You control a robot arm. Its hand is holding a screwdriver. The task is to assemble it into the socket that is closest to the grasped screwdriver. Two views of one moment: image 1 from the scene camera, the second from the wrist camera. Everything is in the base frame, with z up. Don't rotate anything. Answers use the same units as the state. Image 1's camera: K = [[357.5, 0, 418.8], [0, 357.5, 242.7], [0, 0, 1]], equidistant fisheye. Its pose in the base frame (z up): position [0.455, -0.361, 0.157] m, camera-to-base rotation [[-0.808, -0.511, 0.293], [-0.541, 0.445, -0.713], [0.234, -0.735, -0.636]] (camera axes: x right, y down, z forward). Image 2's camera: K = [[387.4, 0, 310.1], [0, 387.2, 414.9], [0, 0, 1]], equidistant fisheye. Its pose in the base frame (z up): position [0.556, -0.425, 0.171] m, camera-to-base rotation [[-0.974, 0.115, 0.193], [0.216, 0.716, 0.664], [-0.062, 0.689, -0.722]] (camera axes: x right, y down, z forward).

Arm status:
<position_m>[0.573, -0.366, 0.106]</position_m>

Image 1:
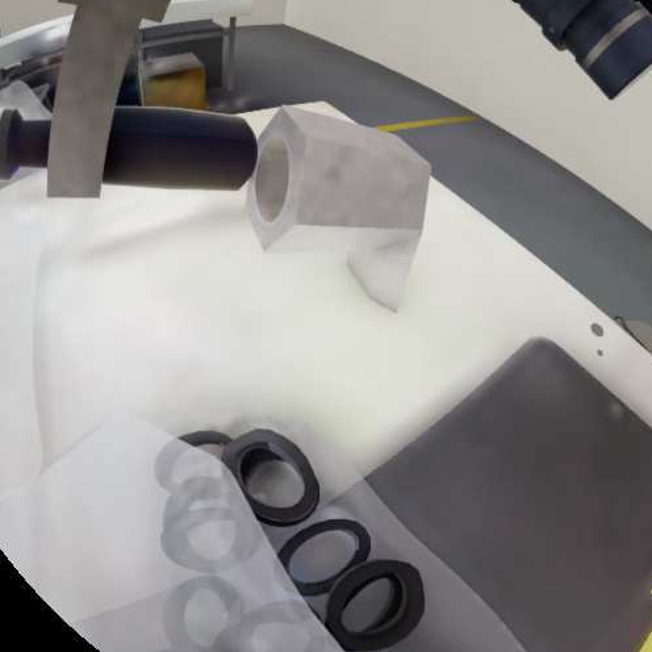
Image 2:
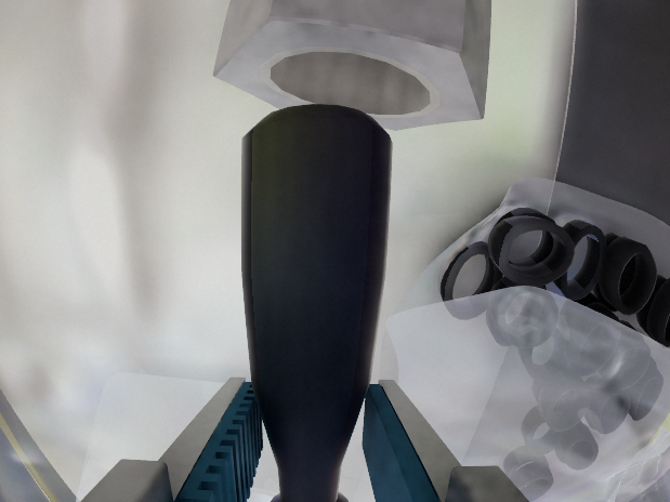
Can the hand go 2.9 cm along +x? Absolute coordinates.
[0.602, -0.366, 0.106]
